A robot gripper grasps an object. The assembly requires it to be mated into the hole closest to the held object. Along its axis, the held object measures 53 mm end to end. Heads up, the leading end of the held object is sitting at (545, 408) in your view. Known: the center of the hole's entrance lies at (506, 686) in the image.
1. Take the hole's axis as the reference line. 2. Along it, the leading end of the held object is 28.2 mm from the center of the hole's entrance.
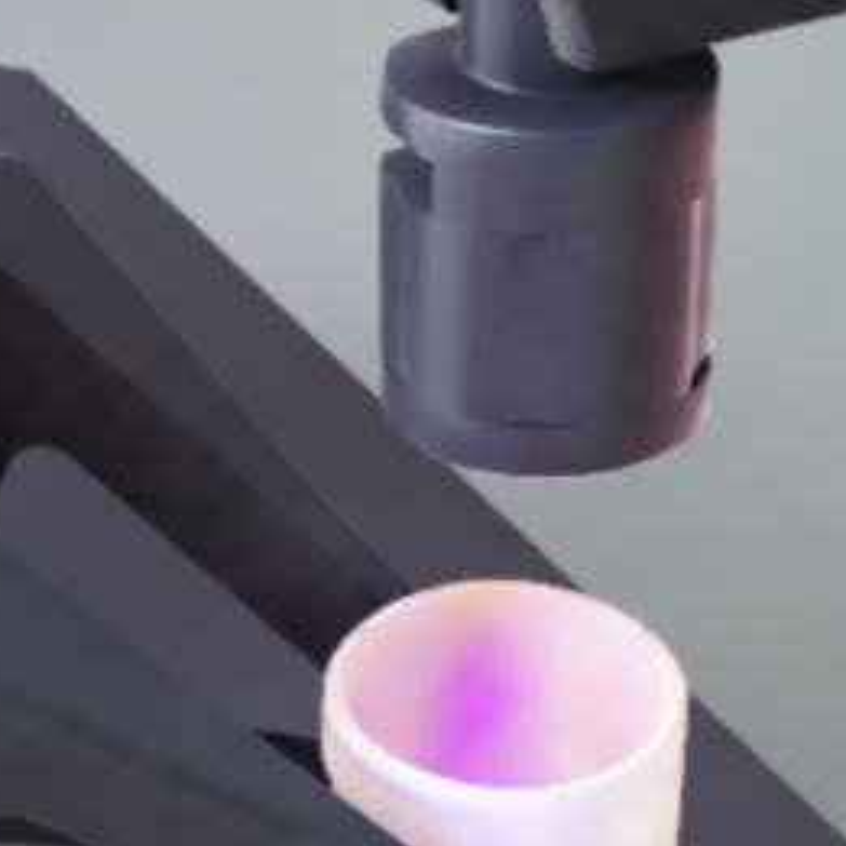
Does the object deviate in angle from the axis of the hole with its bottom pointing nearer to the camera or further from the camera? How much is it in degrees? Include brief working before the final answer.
Bottom at (545, 408)
30 mm back along its center line: (549, 74)
If it were straight, that would be at (561, 98)
The difference has a component of 26.2 px further from the camera
At about 6.63 px/mm, that's 26.2 / 6.63 = 4.0 mm
Its tail end leans asin(4.0 / 30) = 8° that way, so its bottom points nearer to the camera
So: 8° nearer
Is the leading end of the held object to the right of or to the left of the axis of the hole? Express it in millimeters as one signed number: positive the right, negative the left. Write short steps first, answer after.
Bottom at (545, 408), hole at (506, 686)
Gap along the axis ≈ 28.2 mm
Pushed straight in, it lands at (530, 678)
Its miss has a component of 23.6 px to the right
Scale that way ≈ 11.64 px/mm
Offset = 23.6 / 11.64 = 2.0 mm
So: 2.0
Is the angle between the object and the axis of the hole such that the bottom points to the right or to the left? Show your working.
Bottom at (545, 408)
30 mm back along its center line: (549, 74)
If it were straight, that would be at (561, 98)
The difference has a component of 13.7 px to the left
At about 12.48 px/mm, that's 13.7 / 12.48 = 1.1 mm
Its tail end leans asin(1.1 / 30) = 2° that way, so its bottom points to the right
So: Right
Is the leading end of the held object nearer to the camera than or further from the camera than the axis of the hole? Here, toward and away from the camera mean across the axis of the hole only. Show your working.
Bottom at (545, 408), hole at (506, 686)
Gap along the axis ≈ 28.2 mm
Pushed straight in, it lands at (530, 678)
Its miss has a component of 8.6 px further from the camera
Scale that way ≈ 7.05 px/mm
Offset = 8.6 / 7.05 = 1.2 mm
So: Further
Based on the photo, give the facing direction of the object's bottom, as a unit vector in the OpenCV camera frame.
[0.00, 0.85, 0.53]
